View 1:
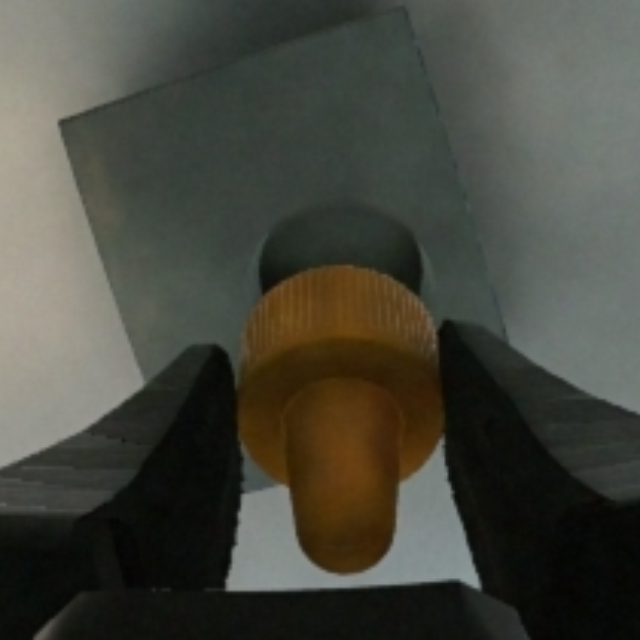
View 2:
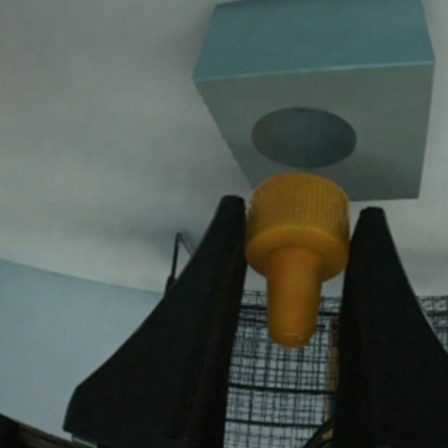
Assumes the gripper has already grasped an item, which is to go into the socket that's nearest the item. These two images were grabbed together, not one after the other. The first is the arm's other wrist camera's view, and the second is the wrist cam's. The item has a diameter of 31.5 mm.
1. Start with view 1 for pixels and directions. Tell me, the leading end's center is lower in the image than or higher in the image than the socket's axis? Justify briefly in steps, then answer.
Leading end at x=339, y=351, socket at x=339, y=296
Gap along the axis ≈ 27.7 mm
Pushed straight in, it lands at x=340, y=314
Its miss has a component of 17.3 px down in the image
Scale that way ≈ 5.01 px/mm
Offset = 17.3 / 5.01 = 3.5 mm
Final answer: Lower
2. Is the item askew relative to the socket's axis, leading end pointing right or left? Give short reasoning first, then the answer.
Leading end at x=339, y=351
30 mm back along its center line: x=343, y=471
If it were straight, that would be at x=336, y=414
The difference has a component of 6.8 px right
At about 7.9 px/mm, that's 6.8 / 7.9 = 0.9 mm
Its rear end leans asin(0.9 / 30) = 2° that way, so its leading end points left
Final answer: Left
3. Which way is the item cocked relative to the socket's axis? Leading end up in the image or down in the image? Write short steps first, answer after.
Leading end at x=339, y=351
30 mm back along its center line: x=343, y=471
If it were straight, that would be at x=336, y=414
The difference has a component of 59.9 px down in the image
At about 7.19 px/mm, that's 59.9 / 7.19 = 8.3 mm
Its rear end leans asin(8.3 / 30) = 16° that way, so its leading end points up in the image
Final answer: Up
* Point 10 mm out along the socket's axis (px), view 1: x=339, y=307
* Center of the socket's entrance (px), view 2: x=303, y=140
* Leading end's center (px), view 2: x=299, y=207
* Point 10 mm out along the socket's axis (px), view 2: x=301, y=165
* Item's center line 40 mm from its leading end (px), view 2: x=291, y=324
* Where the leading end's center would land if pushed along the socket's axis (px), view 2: x=304, y=135
